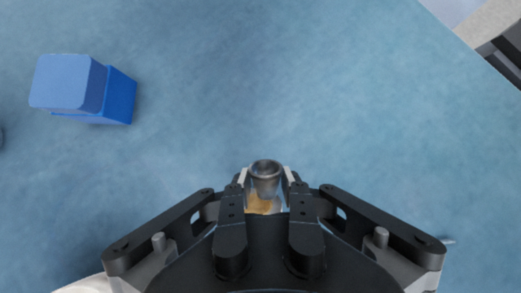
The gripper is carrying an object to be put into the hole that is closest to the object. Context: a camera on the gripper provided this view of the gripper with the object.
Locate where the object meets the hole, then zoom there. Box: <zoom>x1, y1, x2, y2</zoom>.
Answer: <zoom>220, 140, 320, 240</zoom>
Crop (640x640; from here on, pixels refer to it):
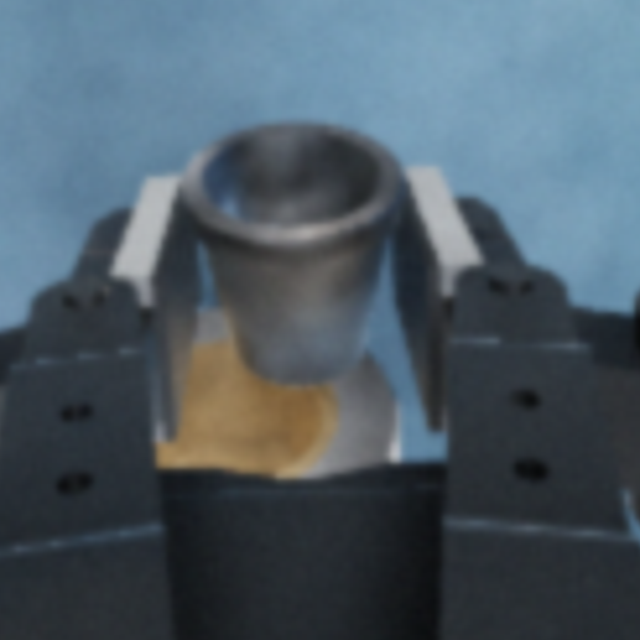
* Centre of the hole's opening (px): [228, 412]
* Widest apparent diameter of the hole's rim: 191 px
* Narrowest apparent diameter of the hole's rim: 138 px
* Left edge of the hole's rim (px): [133, 419]
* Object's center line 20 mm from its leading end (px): [295, 238]
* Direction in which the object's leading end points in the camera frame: [0.05, 0.91, 0.41]
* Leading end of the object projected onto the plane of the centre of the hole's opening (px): [300, 357]

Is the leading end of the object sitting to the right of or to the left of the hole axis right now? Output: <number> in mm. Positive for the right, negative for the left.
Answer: +11

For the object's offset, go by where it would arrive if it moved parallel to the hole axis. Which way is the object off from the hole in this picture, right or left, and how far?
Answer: Right, 11 mm

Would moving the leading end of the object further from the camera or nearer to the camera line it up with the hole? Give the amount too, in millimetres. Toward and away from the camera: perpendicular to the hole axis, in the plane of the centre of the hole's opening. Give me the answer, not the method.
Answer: 10 mm nearer
